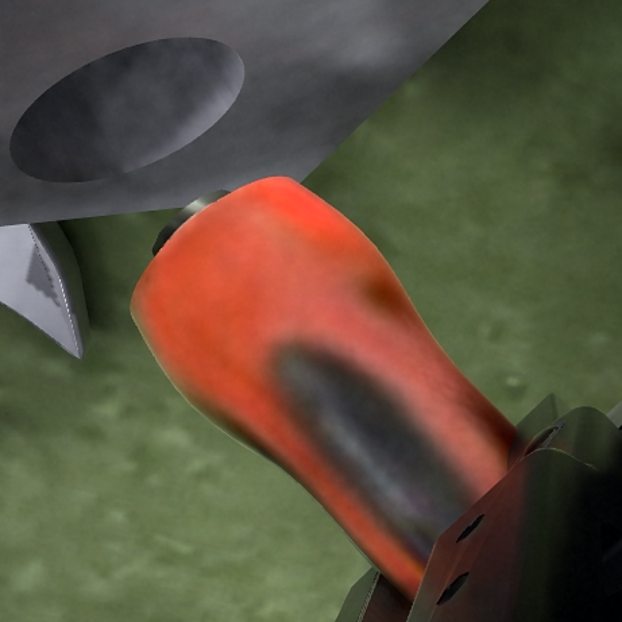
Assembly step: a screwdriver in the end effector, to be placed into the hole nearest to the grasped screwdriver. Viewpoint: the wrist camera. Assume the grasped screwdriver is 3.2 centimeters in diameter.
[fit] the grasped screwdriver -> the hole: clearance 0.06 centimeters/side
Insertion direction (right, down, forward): [-0.50, -0.86, 0.09]
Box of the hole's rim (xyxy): [9, 37, 244, 182]
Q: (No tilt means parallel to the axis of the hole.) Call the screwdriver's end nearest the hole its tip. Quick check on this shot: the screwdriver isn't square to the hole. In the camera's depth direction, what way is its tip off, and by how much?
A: Away from the camera, 3°
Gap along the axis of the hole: 18.2 mm
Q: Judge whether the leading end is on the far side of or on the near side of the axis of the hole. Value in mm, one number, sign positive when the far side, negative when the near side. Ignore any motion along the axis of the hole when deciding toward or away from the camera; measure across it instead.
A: -0.3
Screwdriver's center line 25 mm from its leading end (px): (317, 360)
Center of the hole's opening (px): (133, 114)
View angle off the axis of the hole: 64°
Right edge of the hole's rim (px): (243, 64)
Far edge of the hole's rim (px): (158, 160)
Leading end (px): (194, 226)
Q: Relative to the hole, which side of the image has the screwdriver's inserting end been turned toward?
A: Left
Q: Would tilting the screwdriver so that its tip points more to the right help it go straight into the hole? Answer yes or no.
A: yes
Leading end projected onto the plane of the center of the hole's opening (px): (132, 113)
